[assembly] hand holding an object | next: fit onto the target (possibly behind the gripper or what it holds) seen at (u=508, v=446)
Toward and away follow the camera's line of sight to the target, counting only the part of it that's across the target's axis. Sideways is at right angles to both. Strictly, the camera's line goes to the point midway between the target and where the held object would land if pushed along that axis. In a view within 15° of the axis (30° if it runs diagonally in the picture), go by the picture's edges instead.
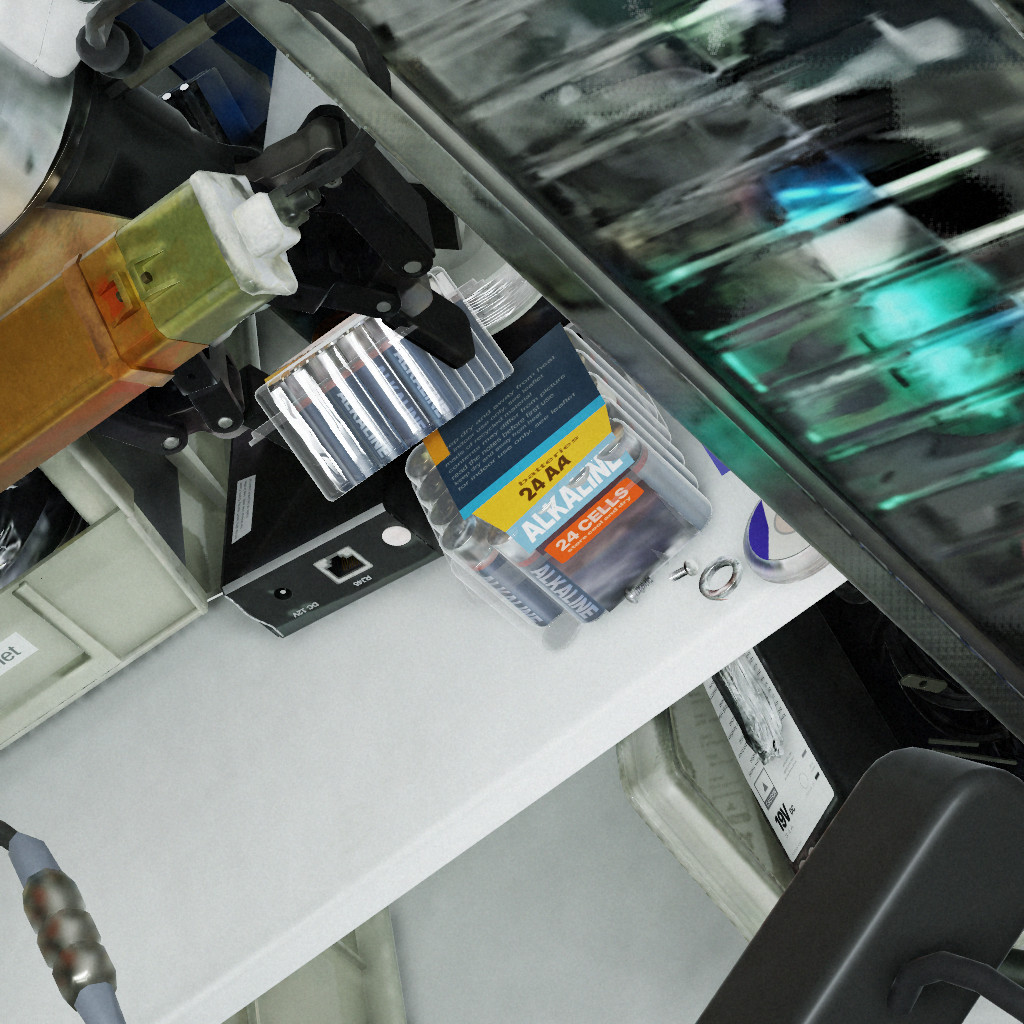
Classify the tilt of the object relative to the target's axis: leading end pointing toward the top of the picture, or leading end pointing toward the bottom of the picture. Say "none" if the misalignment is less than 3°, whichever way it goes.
Down
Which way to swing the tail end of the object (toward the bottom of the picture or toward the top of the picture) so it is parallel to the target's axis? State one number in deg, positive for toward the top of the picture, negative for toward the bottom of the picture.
-13
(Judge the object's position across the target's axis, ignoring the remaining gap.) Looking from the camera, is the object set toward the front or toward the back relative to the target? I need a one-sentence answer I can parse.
It is set toward the back.
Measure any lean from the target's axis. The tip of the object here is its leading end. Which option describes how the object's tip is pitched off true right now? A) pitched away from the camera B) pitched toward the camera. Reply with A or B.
B
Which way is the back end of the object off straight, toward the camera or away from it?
Away from the camera, by 34°.
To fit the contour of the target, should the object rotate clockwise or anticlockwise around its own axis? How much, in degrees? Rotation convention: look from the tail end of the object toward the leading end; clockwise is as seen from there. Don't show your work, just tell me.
16° anticlockwise
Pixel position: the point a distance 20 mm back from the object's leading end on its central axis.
(387,385)
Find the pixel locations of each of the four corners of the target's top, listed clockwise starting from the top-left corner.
(398,459), (559,317), (625,433), (456,579)
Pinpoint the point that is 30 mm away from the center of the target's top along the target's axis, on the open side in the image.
(451,395)
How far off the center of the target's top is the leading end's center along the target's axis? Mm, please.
23.9 mm
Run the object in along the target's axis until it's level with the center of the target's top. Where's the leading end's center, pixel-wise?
(470,477)
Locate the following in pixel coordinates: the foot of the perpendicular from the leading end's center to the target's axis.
(462,405)
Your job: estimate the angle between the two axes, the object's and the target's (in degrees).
36
